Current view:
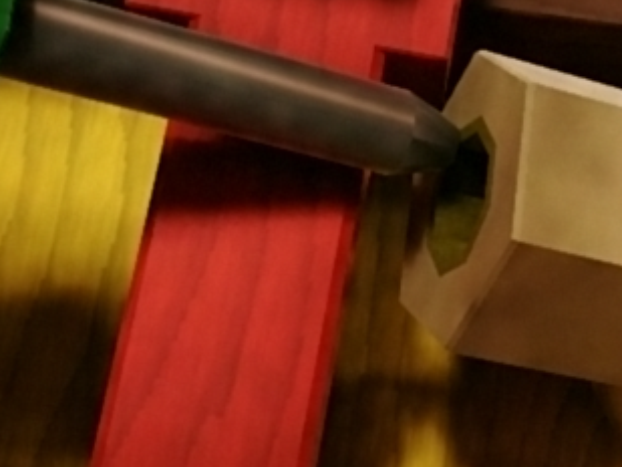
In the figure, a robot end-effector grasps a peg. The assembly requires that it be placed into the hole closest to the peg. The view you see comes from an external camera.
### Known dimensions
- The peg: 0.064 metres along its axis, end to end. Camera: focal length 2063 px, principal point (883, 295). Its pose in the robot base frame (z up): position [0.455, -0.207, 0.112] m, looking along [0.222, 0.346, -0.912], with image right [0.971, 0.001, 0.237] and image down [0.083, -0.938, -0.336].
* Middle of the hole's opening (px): (460, 196)
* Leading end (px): (451, 147)
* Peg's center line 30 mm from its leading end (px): (104, 54)
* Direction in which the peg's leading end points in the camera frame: [0.81, 0.21, 0.55]
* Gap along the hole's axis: 0.4 mm
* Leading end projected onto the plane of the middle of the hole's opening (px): (455, 148)
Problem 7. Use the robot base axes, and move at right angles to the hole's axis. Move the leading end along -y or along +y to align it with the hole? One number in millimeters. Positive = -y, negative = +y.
5.3
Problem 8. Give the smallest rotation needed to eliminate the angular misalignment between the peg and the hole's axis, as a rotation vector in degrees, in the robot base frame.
[0, -1, 0]
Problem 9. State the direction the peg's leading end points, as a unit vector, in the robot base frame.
[0.93, 0.00, -0.38]
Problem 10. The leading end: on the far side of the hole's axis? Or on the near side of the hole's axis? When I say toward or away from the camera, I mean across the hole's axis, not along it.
Far side
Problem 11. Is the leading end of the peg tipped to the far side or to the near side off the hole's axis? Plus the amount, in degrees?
Far side, 0.7°
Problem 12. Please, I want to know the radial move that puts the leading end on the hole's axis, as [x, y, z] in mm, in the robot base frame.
[0.7, -5.3, 1.8]
